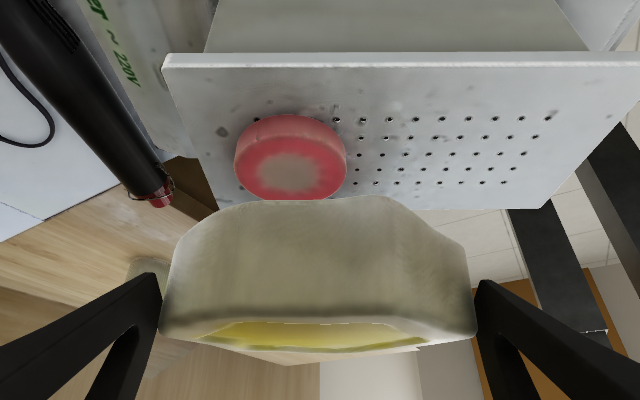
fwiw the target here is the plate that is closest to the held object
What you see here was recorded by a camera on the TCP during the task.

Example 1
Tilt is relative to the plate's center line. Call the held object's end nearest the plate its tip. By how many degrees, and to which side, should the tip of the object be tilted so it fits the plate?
2° to the left
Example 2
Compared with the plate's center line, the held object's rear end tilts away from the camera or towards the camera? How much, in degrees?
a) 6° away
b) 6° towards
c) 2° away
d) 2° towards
a
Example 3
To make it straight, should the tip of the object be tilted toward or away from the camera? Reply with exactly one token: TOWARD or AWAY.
AWAY
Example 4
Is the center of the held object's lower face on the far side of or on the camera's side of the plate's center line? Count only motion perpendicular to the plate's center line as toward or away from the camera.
camera's side
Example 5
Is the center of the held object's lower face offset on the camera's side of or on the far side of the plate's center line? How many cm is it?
camera's side, 0.5 cm
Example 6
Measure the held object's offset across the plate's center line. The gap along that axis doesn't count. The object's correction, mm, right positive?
31 mm
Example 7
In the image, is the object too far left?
Yes
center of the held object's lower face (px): [318, 251]
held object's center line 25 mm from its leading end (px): [317, 326]
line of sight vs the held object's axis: 70°
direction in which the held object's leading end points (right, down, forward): [0.01, -0.88, 0.47]
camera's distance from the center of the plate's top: 15.7 cm
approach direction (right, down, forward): [0.00, -0.82, 0.57]
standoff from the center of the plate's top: 4.5 cm
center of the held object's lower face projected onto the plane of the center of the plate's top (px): [318, 153]
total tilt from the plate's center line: 7°
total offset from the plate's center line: 3.2 cm
